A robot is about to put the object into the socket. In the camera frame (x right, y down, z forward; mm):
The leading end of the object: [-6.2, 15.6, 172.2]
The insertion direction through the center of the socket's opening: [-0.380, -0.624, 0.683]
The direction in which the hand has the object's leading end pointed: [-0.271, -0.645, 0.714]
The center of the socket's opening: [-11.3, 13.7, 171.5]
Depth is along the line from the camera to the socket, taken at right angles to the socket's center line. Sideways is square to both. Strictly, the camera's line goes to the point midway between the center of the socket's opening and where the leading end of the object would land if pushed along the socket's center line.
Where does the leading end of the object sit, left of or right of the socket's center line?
Right
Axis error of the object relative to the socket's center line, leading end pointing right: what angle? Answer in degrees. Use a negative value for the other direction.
6
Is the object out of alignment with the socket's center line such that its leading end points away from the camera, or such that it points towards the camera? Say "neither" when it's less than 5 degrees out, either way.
neither
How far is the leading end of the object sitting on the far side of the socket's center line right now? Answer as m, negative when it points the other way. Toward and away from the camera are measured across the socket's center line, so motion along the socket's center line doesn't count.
0.0030
